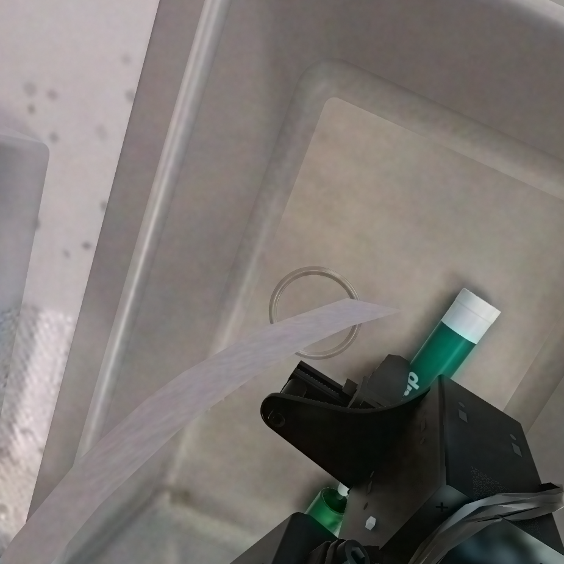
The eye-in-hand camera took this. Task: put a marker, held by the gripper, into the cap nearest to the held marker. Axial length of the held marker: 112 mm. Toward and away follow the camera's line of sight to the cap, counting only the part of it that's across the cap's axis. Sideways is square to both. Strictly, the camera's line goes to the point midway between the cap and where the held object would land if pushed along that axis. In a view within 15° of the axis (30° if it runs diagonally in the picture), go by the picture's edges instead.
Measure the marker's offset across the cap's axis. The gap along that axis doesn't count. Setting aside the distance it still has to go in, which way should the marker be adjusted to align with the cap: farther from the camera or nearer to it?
Nearer
